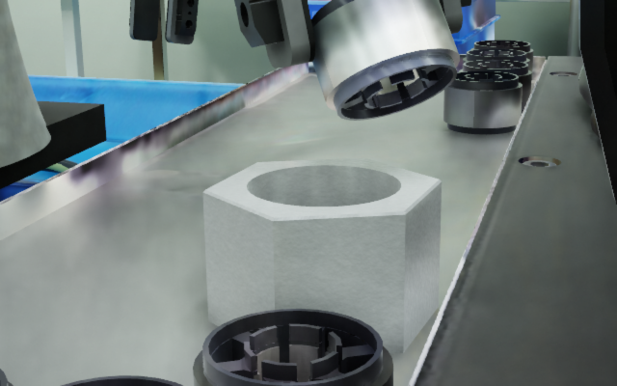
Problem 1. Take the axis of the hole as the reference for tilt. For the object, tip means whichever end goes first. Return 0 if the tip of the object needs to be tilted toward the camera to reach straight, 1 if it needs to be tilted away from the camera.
1
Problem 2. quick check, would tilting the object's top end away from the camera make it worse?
yes
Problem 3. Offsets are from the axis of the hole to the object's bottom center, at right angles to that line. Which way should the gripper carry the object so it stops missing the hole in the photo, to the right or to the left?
It should carry it to the left.
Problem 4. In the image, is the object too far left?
No
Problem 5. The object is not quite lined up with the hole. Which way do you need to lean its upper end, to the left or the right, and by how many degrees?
To the right, 18.1°
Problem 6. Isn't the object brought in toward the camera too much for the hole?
No
